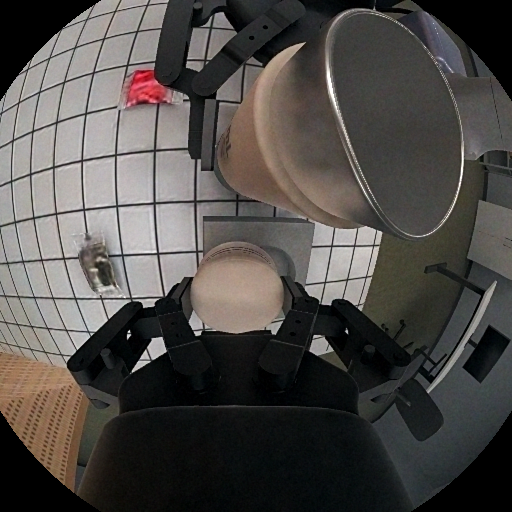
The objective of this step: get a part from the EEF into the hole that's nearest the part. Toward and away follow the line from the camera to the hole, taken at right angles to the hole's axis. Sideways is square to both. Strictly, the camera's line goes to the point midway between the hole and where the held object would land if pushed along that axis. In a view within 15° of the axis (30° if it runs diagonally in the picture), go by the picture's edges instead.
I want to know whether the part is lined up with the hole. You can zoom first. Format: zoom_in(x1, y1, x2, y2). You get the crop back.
zoom_in(140, 160, 350, 370)
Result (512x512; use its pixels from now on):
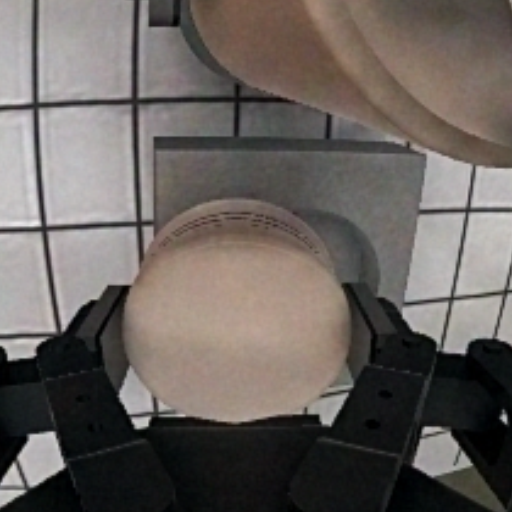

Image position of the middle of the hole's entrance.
(300, 292)

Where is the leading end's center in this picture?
(236, 293)

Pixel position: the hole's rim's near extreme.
(263, 222)

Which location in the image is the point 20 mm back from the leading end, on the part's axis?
(236, 325)

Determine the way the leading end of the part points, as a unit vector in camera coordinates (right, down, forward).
[-0.08, -0.36, 0.93]

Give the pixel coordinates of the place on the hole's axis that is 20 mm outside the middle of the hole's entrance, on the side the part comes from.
(318, 318)

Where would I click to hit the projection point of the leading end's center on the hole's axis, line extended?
(316, 315)

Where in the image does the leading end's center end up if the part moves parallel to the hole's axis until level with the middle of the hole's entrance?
(227, 270)

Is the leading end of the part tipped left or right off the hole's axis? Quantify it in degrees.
right, 10.3°

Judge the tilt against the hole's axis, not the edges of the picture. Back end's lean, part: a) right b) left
b

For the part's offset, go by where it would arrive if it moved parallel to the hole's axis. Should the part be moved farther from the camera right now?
Yes

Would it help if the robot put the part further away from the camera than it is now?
Yes
